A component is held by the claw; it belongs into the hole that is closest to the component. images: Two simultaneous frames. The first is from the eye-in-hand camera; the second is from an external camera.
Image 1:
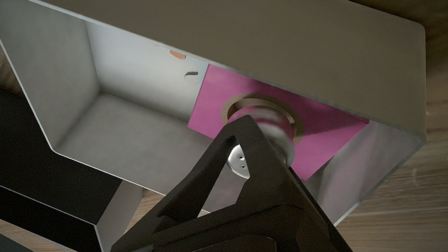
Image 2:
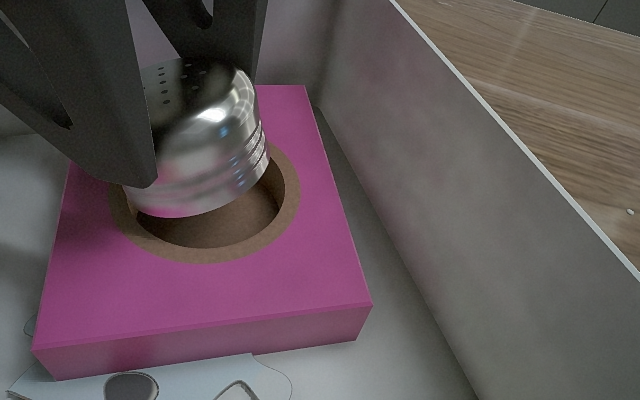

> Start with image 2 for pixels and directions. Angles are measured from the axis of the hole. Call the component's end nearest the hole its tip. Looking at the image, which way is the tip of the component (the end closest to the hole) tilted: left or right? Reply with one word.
right
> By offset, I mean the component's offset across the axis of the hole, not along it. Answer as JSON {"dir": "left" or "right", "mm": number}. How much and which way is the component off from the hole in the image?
{"dir": "left", "mm": 1.9}
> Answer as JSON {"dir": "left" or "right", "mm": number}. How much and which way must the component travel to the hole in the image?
{"dir": "right", "mm": 1.9}
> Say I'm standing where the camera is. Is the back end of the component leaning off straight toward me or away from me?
Away
